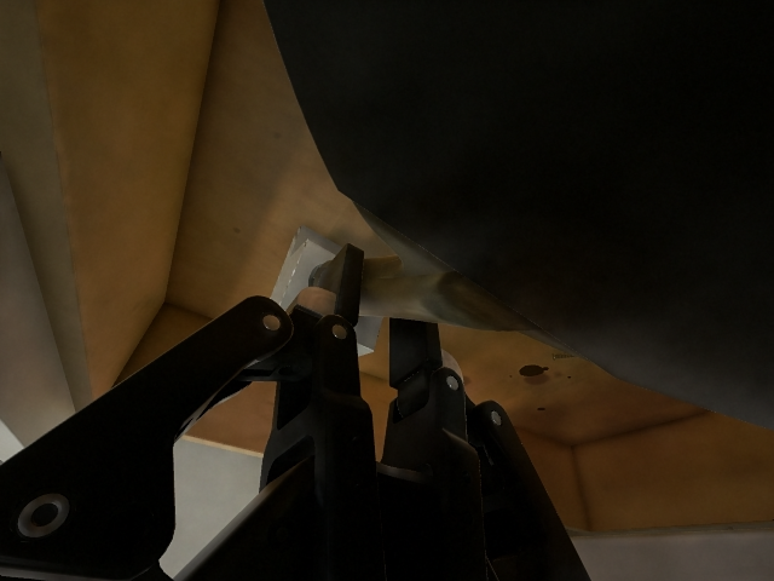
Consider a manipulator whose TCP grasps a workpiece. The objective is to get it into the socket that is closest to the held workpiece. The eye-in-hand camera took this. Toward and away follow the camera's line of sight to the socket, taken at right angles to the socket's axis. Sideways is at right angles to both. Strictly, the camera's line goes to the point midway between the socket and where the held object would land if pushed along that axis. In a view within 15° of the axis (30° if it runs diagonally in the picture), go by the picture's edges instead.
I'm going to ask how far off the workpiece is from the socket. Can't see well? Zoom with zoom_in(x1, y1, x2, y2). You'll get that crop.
zoom_in(230, 60, 540, 370)
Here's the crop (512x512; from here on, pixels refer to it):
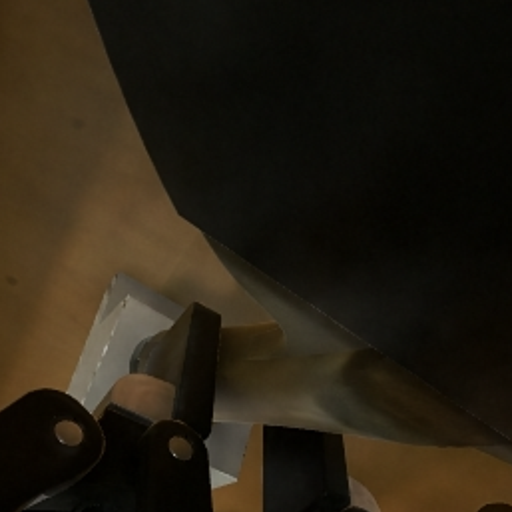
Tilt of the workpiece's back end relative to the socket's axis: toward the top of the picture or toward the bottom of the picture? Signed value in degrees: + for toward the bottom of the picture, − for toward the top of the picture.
12
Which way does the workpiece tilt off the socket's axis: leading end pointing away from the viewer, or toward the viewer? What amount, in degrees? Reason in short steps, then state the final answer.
Leading end at [189, 376]
50 mm back along its center line: [279, 376]
If it were straight, that would be at [293, 309]
The difference has a component of 39.8 px toward the viewer
At about 3.38 px/mm, that's 39.8 / 3.38 = 11.8 mm
Its back end leans asin(11.8 / 50) = 14° that way, so its leading end points away from the viewer
Answer: away, 14 degrees
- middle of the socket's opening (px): [182, 380]
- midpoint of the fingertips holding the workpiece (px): [246, 365]
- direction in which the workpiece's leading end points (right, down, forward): [-0.49, -0.01, 0.87]
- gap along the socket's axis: 4.5 mm
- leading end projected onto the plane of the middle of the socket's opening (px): [182, 380]
